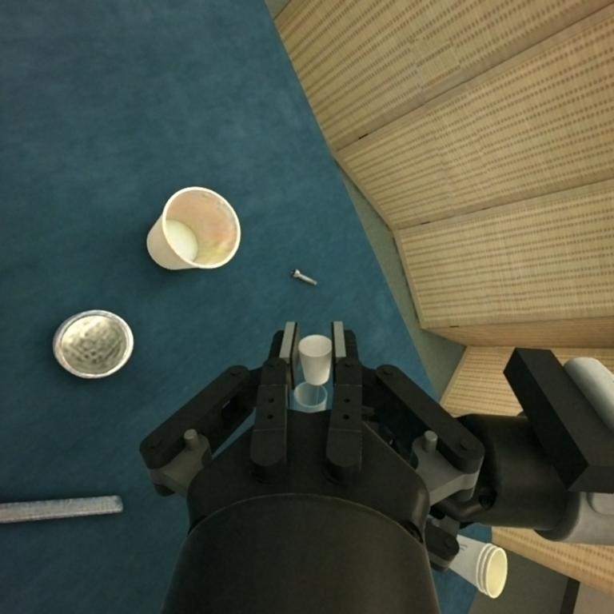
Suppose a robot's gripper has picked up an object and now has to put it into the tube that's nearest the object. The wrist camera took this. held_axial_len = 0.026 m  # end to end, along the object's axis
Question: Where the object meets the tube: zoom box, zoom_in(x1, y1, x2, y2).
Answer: zoom_in(250, 320, 360, 430)
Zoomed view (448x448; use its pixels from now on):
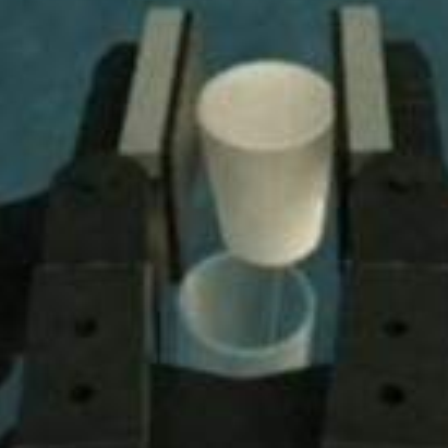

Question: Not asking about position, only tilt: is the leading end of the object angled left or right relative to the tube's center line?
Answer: Right

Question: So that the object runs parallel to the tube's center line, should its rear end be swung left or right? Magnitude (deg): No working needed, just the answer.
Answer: Right, 5 degrees

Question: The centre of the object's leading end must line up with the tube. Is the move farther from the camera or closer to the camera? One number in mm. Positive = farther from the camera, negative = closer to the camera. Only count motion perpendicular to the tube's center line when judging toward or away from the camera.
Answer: -8.6

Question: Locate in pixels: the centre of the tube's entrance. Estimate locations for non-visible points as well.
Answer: (246, 298)

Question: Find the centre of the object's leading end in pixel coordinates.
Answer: (271, 233)

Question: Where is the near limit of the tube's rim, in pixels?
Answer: (242, 346)

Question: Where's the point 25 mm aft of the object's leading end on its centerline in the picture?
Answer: (267, 108)

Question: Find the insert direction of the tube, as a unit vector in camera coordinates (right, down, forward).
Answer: [-0.05, 0.81, 0.58]

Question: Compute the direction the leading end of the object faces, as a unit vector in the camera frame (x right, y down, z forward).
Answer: [0.04, 0.84, 0.54]

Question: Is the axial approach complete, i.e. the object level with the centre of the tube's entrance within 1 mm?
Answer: No

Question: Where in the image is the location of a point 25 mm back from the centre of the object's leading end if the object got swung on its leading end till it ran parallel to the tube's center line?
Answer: (282, 114)

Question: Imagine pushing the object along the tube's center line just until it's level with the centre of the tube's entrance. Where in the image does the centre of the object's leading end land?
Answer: (269, 259)
